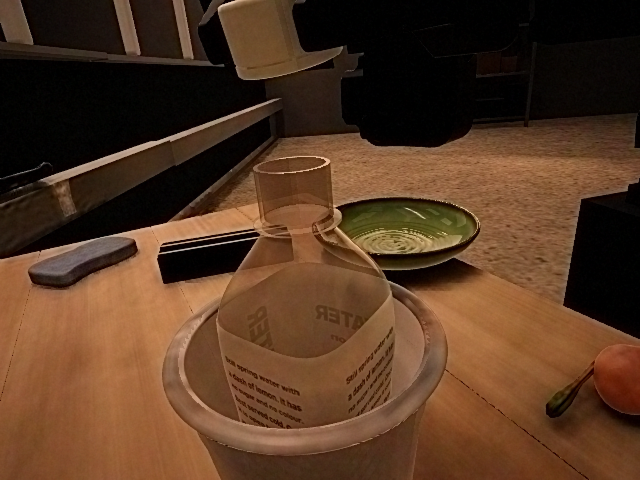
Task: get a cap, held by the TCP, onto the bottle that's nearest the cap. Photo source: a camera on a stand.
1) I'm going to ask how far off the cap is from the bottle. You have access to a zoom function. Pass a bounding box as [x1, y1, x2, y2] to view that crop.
[130, 0, 380, 250]
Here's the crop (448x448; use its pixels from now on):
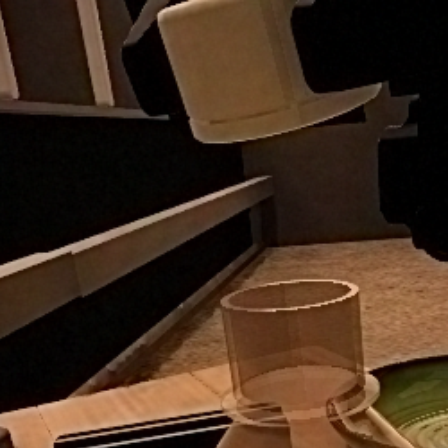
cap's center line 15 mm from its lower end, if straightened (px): (277, 11)

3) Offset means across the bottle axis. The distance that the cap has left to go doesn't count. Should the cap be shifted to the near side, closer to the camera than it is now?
Yes

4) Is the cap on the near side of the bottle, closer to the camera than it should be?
No

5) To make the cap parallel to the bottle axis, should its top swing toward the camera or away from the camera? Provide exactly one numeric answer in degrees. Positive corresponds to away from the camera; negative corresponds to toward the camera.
10.8

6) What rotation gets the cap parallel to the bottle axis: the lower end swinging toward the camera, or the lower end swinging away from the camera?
toward

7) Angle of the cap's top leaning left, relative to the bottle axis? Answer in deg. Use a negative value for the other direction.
9.5

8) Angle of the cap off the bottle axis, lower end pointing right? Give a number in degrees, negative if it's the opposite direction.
9.5
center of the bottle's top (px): (289, 293)
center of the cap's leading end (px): (287, 112)
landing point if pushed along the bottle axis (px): (304, 288)
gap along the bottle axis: 30 mm
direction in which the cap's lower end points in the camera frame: [0.23, 0.81, 0.54]
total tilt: 14.3°
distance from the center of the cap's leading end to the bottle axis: 5 mm
